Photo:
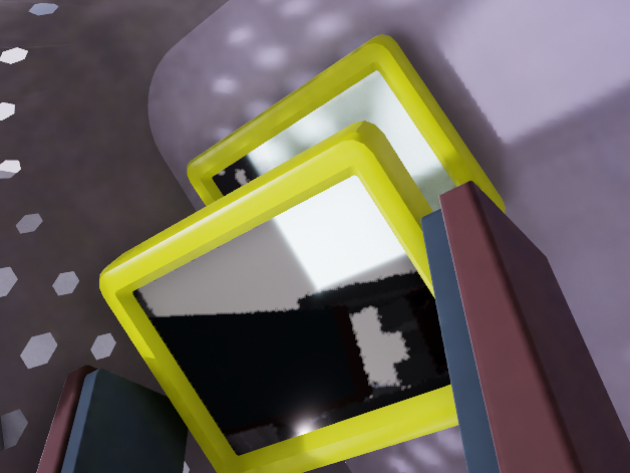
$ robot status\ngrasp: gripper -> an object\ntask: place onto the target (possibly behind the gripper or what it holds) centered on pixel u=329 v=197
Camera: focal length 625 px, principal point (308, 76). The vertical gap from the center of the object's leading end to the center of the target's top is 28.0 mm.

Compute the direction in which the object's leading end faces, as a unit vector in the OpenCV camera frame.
[0.32, -0.22, 0.92]

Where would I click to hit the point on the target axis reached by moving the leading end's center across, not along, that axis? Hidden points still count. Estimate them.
(275, 269)

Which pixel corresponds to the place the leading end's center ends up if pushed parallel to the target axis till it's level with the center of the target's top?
(352, 226)

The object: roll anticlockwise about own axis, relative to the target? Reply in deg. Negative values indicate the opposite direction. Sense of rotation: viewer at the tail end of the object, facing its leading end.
-2.1

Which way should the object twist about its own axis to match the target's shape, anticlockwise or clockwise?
anticlockwise

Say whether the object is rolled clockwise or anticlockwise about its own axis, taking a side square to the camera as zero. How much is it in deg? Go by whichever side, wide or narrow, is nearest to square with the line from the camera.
clockwise, 29.4°

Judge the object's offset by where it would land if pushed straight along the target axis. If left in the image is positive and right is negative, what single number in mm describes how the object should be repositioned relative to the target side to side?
+4.6 mm

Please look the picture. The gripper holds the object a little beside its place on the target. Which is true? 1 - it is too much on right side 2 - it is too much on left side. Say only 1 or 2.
1

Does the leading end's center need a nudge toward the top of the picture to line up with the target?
yes

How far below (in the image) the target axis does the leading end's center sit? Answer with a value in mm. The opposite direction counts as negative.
+5.4

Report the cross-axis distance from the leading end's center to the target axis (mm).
7.1 mm
